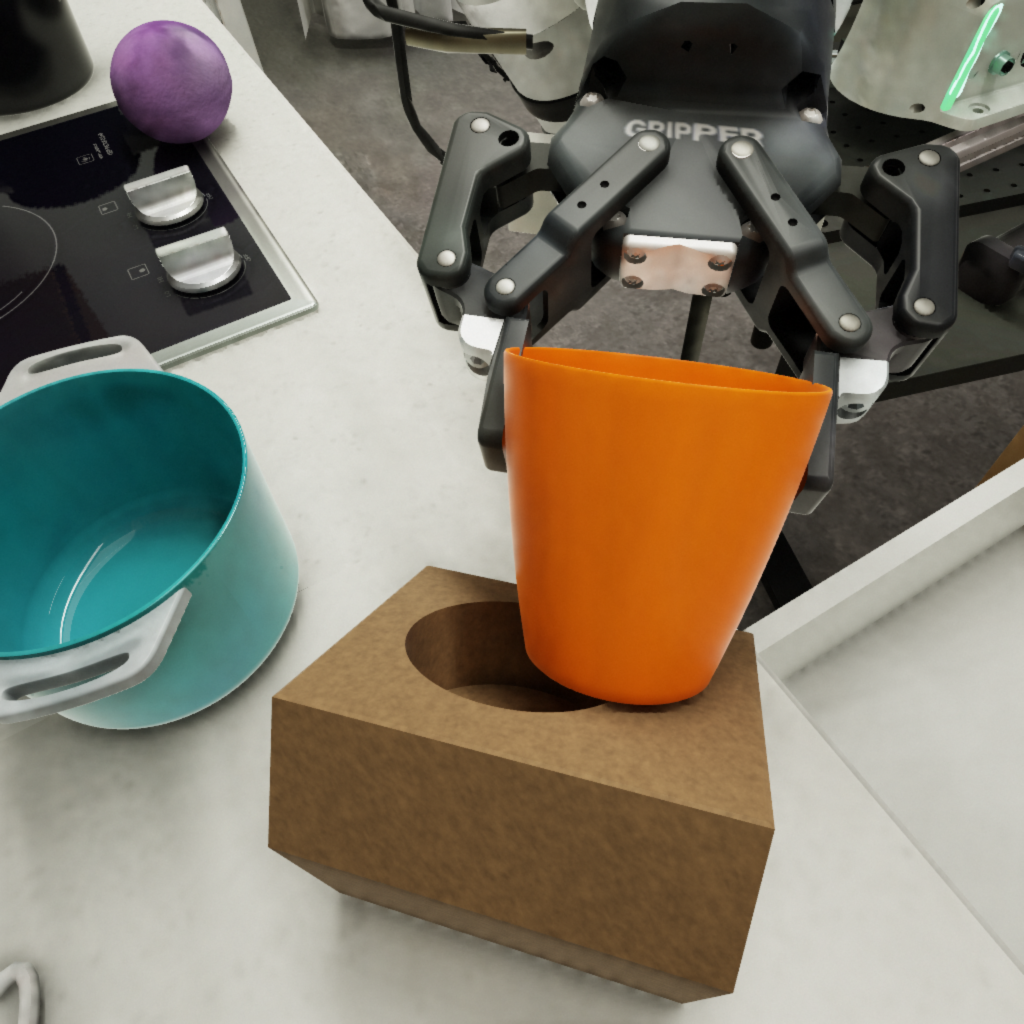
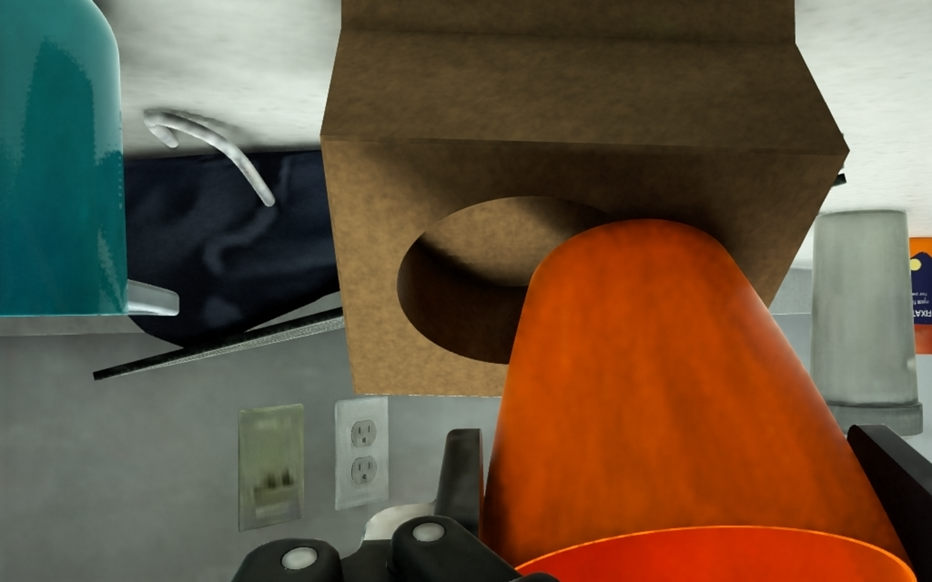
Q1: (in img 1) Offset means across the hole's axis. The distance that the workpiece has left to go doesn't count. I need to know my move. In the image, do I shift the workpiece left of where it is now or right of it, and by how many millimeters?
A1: Left of it, 26.2 mm
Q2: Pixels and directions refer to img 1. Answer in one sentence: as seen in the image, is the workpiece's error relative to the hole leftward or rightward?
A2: Its error is rightward.
